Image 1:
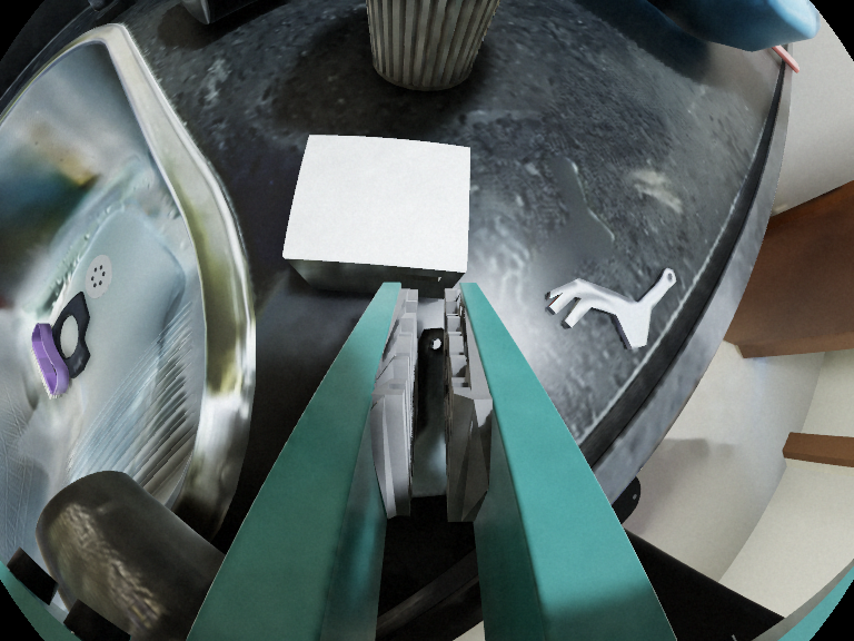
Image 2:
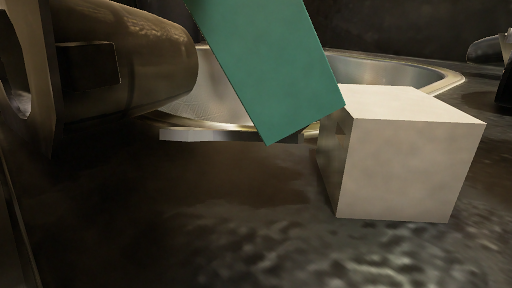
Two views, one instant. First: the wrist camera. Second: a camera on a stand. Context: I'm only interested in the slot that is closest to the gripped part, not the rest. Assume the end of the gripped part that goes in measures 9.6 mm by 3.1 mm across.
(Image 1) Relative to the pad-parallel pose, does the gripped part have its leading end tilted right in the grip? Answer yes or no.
yes

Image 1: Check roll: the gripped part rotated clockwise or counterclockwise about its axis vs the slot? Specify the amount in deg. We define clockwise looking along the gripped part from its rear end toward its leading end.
counterclockwise, 19 deg

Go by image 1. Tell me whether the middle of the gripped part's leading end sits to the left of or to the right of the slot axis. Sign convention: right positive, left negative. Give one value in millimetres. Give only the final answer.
5.8

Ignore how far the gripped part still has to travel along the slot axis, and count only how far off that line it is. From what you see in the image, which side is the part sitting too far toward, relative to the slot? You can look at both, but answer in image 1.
The right

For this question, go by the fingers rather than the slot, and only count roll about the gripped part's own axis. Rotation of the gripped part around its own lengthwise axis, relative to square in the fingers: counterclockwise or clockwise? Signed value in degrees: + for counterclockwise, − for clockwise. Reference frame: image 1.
13

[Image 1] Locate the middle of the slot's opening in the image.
[417, 277]

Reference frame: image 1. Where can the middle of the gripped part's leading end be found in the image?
[437, 327]

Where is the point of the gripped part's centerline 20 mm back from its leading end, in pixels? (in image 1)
[432, 406]

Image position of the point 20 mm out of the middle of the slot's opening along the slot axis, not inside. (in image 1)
[412, 354]

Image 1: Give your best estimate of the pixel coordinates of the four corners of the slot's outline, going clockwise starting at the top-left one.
[396, 273], [441, 277], [438, 282], [395, 278]

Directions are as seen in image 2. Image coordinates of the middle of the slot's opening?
[340, 134]

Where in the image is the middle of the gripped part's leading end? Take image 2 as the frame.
[303, 138]

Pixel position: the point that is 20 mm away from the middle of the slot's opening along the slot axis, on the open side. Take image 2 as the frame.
[278, 131]

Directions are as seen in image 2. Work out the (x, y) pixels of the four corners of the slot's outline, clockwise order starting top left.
[337, 121], [345, 133], [343, 148], [335, 134]

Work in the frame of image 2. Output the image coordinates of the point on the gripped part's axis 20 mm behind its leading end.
[238, 135]

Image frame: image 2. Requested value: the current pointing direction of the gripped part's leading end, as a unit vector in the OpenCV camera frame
[1.00, 0.04, -0.02]

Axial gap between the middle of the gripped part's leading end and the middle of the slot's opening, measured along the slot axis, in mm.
12.7 mm

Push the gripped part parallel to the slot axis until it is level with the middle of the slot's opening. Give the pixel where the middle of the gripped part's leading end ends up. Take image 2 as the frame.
[344, 139]

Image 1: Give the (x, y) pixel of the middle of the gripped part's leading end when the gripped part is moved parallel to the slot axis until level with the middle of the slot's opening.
[440, 279]

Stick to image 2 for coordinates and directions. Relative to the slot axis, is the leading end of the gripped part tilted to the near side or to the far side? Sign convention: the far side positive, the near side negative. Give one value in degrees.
0
